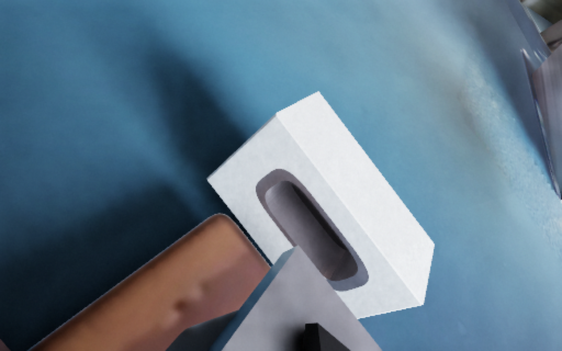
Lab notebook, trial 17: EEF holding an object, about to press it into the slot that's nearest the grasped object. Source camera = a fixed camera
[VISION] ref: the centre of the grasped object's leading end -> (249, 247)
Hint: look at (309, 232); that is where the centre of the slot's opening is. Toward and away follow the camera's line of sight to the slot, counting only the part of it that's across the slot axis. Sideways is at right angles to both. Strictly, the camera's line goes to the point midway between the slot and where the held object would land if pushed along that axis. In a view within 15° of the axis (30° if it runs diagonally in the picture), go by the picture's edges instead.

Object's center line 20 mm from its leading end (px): (208, 288)
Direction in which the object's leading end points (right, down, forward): [0.59, -0.51, 0.62]
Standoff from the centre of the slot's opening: 3.2 mm
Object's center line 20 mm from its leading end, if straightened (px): (213, 285)
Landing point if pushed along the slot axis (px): (254, 242)
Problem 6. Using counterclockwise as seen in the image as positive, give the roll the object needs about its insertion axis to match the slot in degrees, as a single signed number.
2
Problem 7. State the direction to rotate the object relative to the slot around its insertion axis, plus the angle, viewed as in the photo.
counterclockwise, 2°
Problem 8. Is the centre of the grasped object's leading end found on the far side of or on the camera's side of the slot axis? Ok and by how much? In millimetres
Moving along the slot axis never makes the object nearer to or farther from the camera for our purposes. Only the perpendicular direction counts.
22.5 mm to the far side
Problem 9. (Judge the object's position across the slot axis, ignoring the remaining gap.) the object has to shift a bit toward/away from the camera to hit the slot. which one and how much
toward, 22.5 mm
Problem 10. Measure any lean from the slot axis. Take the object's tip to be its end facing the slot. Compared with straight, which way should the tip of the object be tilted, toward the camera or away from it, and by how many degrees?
Away from the camera, 12°
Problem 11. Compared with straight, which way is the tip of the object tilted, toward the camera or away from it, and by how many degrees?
Toward the camera, 12°
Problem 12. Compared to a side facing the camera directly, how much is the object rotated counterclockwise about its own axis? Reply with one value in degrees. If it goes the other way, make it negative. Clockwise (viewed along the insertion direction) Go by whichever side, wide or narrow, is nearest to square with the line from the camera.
-12
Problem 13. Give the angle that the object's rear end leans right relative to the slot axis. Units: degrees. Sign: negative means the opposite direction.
-2
